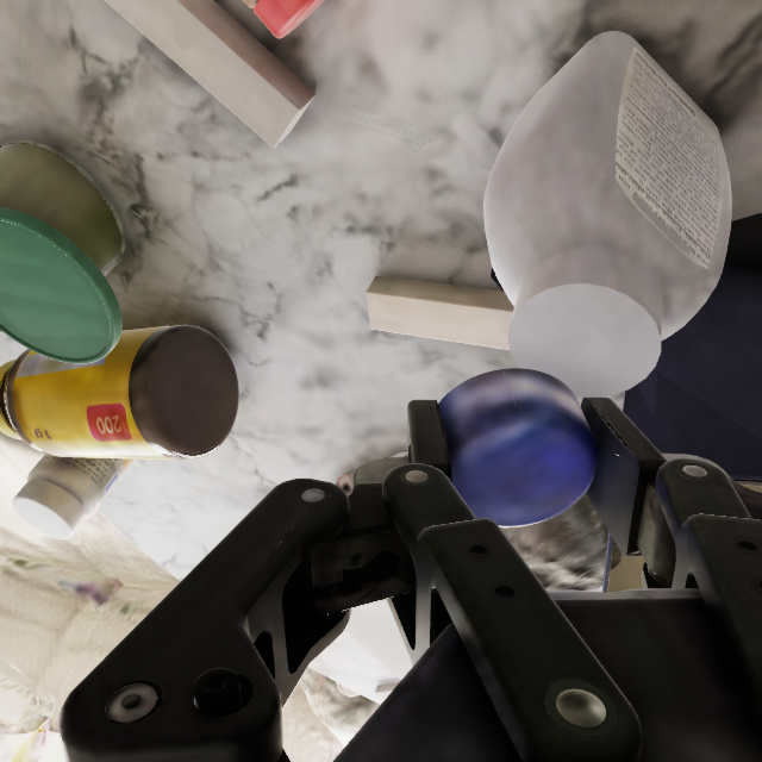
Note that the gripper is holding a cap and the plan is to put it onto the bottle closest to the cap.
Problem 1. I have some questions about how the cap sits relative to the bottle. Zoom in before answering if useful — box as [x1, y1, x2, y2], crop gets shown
[332, 160, 762, 590]
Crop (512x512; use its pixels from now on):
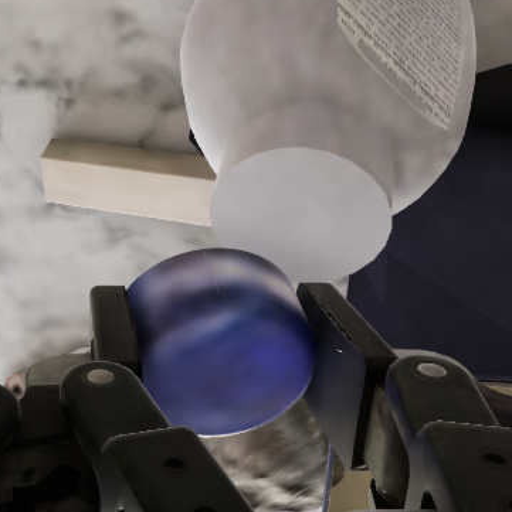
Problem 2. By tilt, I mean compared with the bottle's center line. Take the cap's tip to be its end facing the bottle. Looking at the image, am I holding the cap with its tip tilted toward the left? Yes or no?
Yes
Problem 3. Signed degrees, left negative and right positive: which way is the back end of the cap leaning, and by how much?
+19°
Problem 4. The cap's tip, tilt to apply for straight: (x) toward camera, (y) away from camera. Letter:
x
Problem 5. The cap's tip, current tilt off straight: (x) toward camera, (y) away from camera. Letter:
y
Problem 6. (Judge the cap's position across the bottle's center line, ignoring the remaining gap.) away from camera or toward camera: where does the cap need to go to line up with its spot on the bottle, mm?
toward camera, 18 mm
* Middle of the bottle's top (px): [295, 220]
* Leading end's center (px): [204, 320]
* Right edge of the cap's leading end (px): [295, 322]
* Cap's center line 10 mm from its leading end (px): [212, 354]
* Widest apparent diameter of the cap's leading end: 186 px
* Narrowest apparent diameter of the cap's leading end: 133 px
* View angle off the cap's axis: 43 degrees
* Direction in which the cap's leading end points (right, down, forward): [-0.01, -0.62, 0.79]
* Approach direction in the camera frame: [0.32, -0.67, 0.67]
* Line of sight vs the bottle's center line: 40 degrees
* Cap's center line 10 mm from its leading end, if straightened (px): [194, 355]
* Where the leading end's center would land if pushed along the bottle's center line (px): [218, 267]
